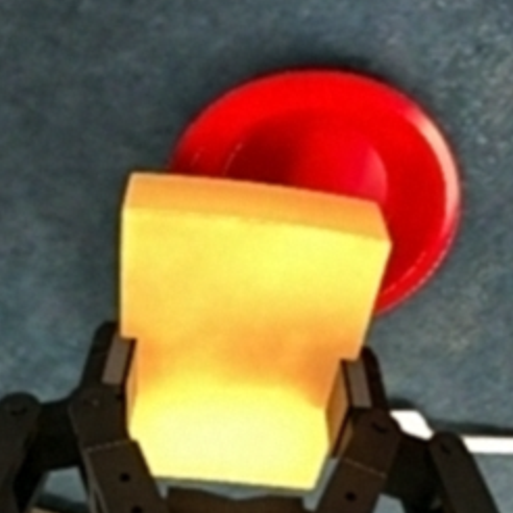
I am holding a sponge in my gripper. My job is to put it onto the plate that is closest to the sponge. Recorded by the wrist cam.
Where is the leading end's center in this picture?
[237, 327]
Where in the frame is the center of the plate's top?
[313, 215]
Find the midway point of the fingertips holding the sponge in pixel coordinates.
[236, 343]
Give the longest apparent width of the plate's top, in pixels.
298
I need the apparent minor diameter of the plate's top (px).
256
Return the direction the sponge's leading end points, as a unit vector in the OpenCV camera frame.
[0.02, -0.65, 0.76]
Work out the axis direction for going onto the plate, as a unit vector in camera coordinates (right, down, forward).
[0.01, -0.70, 0.72]
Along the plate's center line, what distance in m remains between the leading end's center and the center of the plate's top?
0.022 m
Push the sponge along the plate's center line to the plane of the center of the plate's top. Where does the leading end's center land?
[238, 286]
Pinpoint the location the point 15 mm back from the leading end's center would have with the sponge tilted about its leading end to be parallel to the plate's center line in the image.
[236, 360]
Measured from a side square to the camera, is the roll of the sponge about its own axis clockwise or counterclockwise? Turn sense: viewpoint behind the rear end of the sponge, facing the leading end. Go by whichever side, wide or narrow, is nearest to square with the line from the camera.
clockwise
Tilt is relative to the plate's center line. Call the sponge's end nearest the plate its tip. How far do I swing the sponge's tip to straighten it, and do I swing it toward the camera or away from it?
4°, toward the camera
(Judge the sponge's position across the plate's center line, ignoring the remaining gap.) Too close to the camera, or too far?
Too far.
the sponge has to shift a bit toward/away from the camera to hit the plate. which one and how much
toward, 27 mm
